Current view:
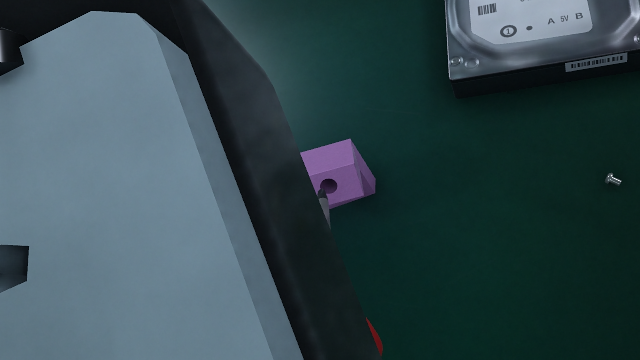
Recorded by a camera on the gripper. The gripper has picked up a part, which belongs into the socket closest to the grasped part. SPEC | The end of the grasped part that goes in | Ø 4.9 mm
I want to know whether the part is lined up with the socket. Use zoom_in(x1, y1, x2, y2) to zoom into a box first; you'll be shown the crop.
zoom_in(240, 100, 370, 230)
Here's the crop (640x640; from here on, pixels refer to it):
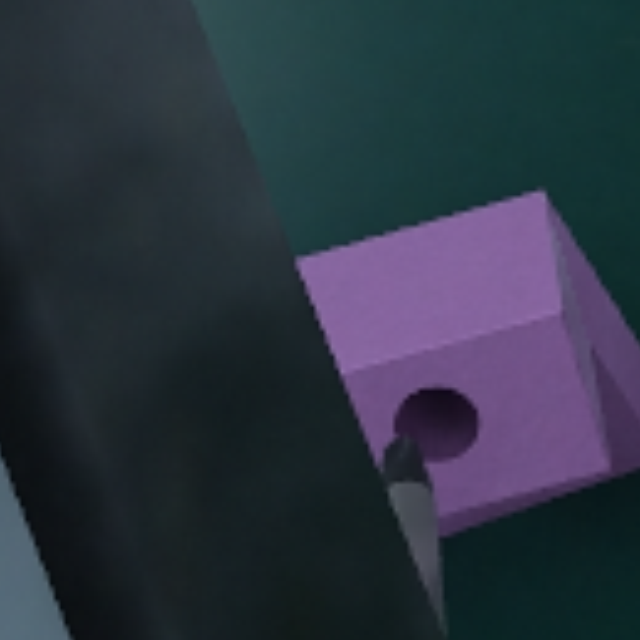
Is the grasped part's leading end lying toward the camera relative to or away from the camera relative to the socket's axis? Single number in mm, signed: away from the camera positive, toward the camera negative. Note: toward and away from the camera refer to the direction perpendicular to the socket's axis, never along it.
-10.4
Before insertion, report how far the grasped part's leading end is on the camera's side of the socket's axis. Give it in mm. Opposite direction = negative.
10.4
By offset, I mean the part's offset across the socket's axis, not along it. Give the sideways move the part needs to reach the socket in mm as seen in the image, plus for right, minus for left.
+3.1 mm
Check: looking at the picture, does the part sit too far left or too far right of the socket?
Too far left
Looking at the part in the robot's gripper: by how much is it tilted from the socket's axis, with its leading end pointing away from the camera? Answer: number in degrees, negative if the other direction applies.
6
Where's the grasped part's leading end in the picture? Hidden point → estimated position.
(403, 442)
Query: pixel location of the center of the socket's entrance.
(436, 424)
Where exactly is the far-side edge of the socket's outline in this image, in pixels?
(439, 462)
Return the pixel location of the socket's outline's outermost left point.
(393, 427)
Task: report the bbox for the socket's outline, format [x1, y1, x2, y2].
[393, 386, 479, 462]
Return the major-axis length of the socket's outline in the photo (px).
86 px
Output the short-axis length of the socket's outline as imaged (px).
75 px
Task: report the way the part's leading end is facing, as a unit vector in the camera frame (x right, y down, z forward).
[-0.01, -0.38, 0.93]
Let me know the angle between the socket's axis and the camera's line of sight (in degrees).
28°
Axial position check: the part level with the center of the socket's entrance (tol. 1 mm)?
no
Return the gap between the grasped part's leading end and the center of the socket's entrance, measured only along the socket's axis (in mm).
21.9 mm
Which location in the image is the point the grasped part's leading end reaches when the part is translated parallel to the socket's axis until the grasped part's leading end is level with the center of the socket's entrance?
(397, 330)
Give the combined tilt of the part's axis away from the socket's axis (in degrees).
6°
